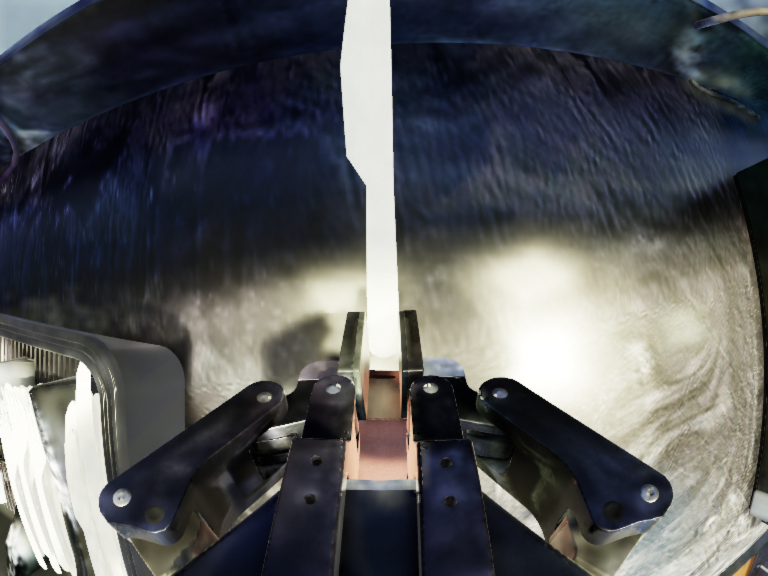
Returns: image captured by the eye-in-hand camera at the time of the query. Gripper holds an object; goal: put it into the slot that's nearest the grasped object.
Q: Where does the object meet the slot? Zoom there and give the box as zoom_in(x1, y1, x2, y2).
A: zoom_in(300, 270, 440, 410)
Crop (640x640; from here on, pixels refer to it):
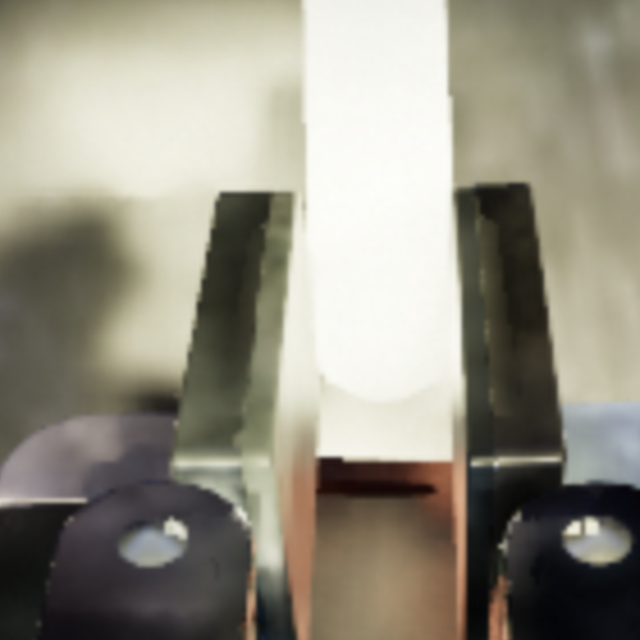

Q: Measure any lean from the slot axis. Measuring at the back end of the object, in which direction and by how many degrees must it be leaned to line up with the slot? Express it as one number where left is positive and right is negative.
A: -6°

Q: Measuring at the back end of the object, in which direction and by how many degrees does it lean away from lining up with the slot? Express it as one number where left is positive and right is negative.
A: +6°

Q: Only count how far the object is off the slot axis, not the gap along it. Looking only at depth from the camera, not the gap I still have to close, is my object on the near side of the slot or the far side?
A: It's on the far side.

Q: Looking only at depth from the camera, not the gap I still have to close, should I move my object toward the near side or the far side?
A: Toward the near side.

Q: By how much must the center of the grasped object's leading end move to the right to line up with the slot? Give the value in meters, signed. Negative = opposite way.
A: -0.0015

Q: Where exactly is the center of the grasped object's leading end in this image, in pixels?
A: (387, 396)

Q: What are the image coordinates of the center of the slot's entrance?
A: (363, 488)

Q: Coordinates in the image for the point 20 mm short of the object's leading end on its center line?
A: (376, 201)

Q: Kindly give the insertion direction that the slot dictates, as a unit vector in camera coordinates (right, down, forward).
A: [-0.06, 0.90, 0.44]

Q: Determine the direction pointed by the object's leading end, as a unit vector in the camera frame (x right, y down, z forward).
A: [0.05, 0.90, 0.43]

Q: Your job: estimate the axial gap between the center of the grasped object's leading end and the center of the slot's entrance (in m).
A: 0.0075

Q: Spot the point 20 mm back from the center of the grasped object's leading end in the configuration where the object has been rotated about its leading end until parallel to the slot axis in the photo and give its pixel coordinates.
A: (401, 202)

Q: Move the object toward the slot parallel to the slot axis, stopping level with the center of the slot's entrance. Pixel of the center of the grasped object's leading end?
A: (382, 461)
